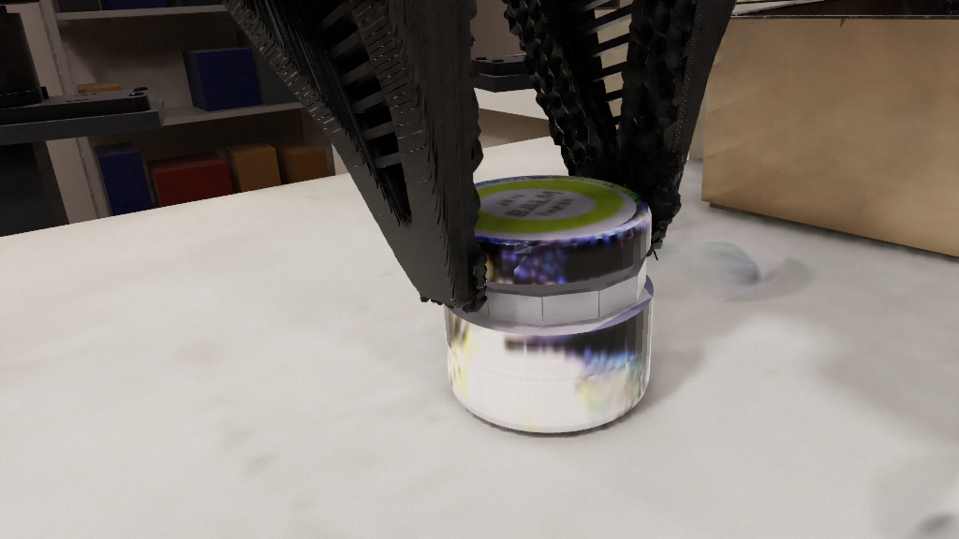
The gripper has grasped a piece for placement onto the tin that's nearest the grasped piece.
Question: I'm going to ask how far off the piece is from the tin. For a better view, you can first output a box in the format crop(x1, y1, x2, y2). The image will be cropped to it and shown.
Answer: crop(400, 80, 820, 500)
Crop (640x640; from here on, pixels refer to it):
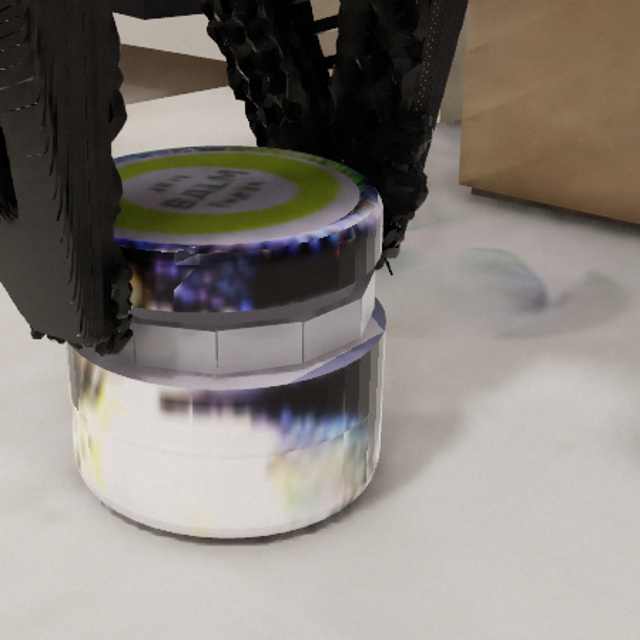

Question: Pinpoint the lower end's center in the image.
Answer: (209, 244)

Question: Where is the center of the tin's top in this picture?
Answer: (221, 269)

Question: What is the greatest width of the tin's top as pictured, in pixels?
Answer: 299 px

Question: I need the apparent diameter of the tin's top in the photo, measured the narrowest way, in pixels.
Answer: 105 px

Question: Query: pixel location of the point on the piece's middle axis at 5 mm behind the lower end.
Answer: (209, 204)

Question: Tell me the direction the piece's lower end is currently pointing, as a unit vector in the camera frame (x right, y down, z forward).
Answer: [0.05, 0.92, 0.38]

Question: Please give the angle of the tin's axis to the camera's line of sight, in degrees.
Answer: 69°

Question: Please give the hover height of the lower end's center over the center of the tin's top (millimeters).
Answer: 2.5 mm

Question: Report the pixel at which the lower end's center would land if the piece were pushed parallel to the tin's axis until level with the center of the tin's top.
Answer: (210, 264)

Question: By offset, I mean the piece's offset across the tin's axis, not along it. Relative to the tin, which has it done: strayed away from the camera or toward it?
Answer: away

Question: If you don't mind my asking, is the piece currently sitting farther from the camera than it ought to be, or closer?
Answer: farther

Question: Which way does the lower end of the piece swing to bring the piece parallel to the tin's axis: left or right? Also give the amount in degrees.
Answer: Right, 1°

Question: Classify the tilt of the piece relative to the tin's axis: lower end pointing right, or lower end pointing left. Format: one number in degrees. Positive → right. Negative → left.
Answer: -1

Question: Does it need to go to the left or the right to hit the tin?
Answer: right

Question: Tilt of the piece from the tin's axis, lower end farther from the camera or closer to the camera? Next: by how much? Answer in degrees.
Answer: Farther, 1°

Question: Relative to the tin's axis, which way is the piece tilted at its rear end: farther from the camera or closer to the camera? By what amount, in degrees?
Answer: Closer, 1°
